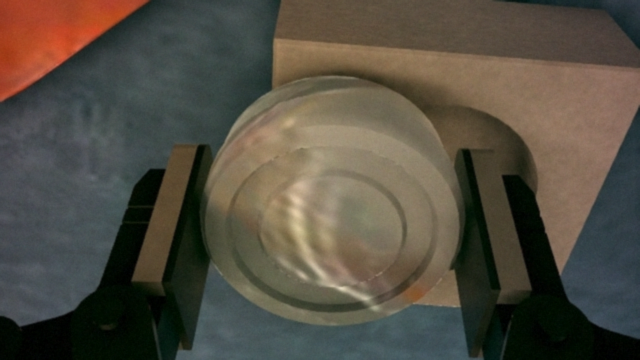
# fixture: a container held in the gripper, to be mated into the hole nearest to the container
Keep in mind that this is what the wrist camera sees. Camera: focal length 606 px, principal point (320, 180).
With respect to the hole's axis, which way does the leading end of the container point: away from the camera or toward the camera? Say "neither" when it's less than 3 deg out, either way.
away
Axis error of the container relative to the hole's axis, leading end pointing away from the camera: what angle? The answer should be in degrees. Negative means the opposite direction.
5
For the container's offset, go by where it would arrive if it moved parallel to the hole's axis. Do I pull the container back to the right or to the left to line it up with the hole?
right
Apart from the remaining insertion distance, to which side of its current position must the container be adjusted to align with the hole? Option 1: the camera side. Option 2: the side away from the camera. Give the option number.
2
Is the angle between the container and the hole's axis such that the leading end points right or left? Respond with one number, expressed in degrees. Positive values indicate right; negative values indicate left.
0
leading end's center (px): (332, 176)
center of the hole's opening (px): (424, 198)
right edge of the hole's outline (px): (537, 189)
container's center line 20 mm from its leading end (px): (331, 230)
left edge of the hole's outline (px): (314, 206)
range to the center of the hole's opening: 15.0 cm
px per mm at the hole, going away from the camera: 3.1
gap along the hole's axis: 0.48 cm
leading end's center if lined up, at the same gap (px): (426, 211)
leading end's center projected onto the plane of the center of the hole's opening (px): (333, 163)
